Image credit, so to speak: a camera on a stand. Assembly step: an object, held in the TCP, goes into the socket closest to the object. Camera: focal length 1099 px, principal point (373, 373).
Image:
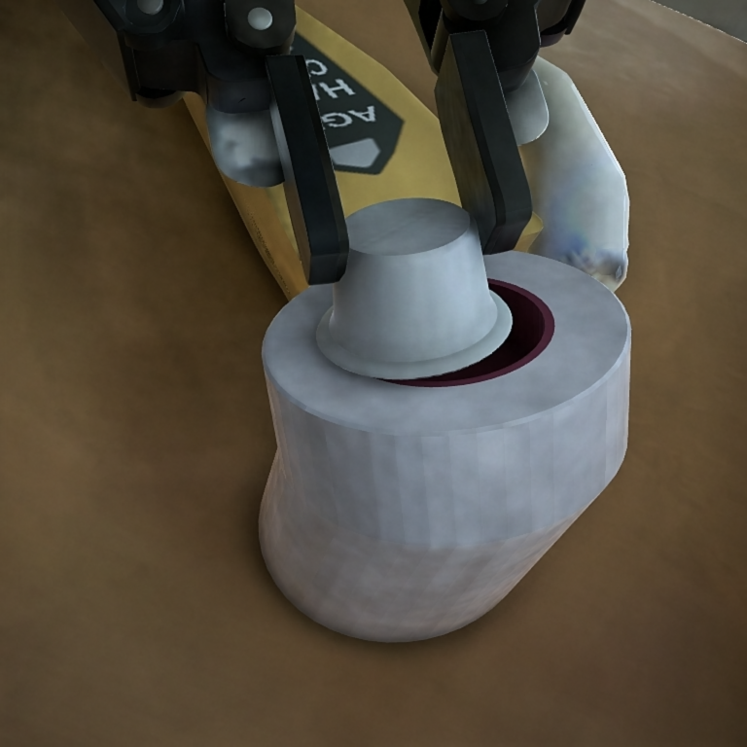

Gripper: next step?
Shift the object 5.9 mm right and 0.6 mm farther from the camera. Then guide it straight in.
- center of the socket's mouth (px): (443, 326)
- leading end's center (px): (413, 327)
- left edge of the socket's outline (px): (342, 335)
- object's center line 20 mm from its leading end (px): (404, 236)
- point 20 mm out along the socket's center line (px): (436, 235)
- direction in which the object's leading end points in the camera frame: [0.11, 0.84, 0.53]
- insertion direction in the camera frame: [0.10, 0.84, 0.53]
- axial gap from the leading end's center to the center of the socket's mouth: 0.8 mm
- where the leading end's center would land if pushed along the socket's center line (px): (414, 330)
